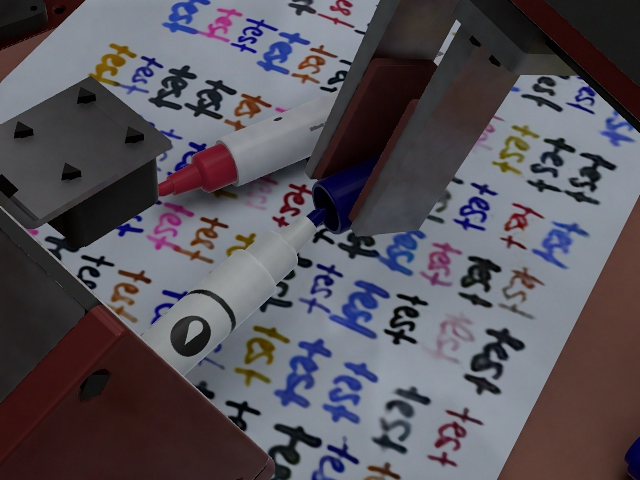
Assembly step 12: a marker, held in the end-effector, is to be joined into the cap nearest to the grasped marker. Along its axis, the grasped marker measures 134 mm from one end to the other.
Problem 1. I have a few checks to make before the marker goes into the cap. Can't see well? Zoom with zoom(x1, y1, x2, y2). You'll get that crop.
zoom(220, 160, 370, 310)
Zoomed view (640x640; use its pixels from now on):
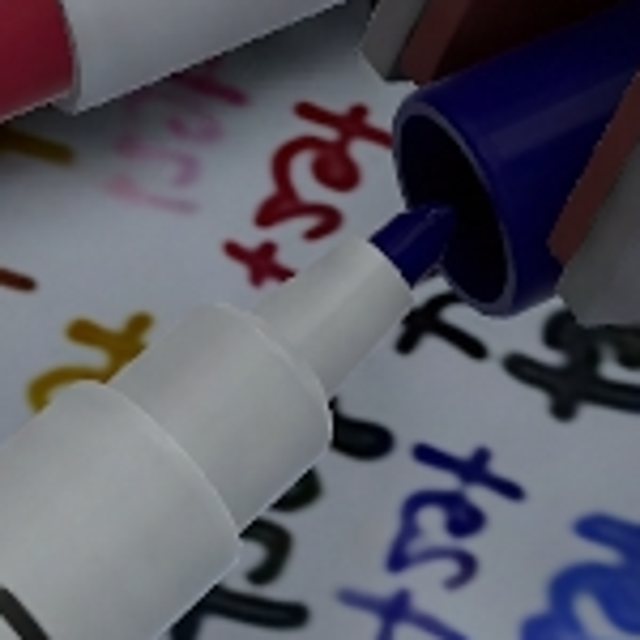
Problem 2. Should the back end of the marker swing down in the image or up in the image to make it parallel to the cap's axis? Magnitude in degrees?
Up, 17°
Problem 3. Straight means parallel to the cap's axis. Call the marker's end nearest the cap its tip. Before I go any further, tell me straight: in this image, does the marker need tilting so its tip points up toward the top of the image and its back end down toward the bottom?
No
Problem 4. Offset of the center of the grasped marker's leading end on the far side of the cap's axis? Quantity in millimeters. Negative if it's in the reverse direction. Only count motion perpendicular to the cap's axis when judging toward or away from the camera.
-1.2
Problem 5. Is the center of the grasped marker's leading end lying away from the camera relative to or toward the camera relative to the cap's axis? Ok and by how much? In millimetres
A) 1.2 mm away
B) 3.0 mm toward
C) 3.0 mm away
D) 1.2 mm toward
D
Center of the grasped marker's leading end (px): [453, 207]
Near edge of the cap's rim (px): [487, 193]
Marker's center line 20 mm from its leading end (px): [236, 401]
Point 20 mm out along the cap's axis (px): [190, 325]
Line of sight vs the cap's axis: 69°
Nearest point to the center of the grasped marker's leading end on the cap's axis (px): [448, 211]
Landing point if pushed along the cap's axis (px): [457, 205]
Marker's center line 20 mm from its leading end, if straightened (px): [190, 324]
